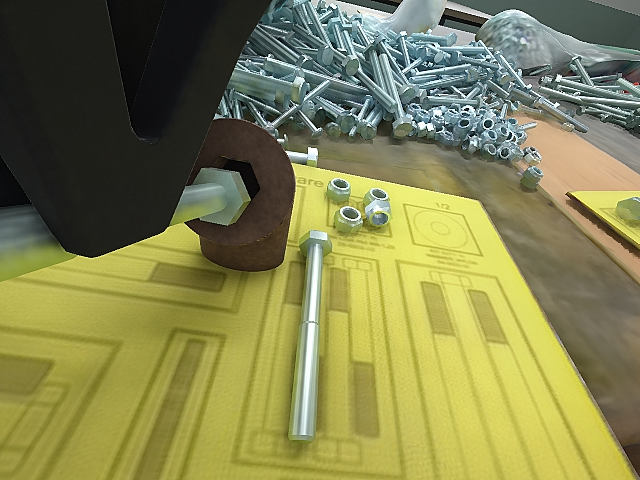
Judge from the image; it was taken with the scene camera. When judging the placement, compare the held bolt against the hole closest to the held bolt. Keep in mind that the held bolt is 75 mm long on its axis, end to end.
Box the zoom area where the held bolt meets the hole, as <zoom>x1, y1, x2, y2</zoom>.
<zoom>0, 80, 330, 410</zoom>
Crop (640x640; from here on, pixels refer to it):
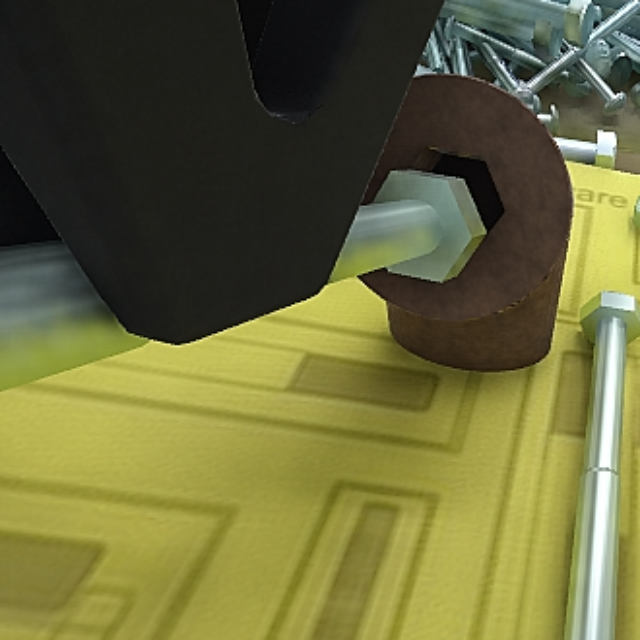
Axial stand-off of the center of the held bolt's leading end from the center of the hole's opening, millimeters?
Can't tell exactly when looking along the axis: roughly 0 to 8 mm. A side view would help.
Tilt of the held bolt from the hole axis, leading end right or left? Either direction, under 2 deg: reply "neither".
Right
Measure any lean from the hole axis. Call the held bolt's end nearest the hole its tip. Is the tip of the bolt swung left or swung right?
It's swung right.
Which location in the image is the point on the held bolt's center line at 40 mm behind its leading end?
(143, 287)
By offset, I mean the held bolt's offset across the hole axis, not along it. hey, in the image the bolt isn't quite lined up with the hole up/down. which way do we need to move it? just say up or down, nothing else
up
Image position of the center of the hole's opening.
(449, 201)
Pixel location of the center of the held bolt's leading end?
(437, 222)
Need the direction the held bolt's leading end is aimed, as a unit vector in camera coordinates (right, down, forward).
[0.20, -0.26, 0.95]
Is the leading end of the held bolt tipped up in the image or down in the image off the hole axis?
Up
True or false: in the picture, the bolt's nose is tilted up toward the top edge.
True
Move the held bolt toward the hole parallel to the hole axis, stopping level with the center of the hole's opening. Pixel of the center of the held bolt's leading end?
(447, 221)
